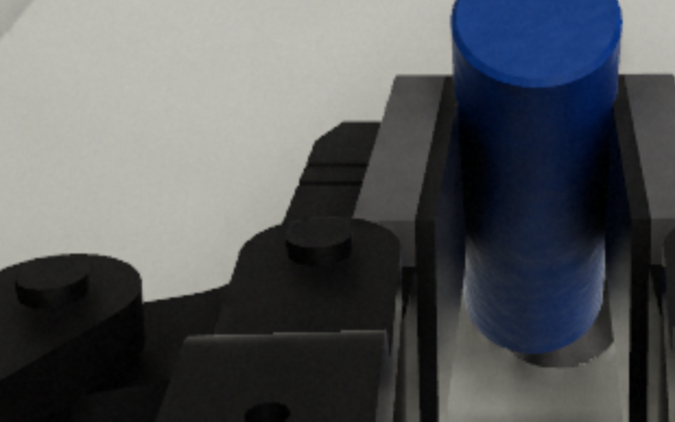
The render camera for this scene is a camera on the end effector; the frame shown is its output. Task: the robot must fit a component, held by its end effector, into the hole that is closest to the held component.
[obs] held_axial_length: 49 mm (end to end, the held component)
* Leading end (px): (533, 292)
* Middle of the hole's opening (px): (557, 294)
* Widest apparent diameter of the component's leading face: 139 px
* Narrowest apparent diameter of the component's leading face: 123 px
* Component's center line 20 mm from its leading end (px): (534, 192)
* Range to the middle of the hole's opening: 19.1 cm
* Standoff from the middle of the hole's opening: 6.0 mm
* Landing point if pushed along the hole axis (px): (533, 307)
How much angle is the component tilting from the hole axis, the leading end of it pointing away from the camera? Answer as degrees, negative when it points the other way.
-15
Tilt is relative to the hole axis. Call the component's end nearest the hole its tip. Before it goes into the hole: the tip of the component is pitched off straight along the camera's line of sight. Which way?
Toward the lens
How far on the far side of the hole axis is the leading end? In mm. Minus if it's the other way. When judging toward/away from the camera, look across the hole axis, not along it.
-1.5
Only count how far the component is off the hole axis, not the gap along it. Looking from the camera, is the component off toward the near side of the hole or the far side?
Near side
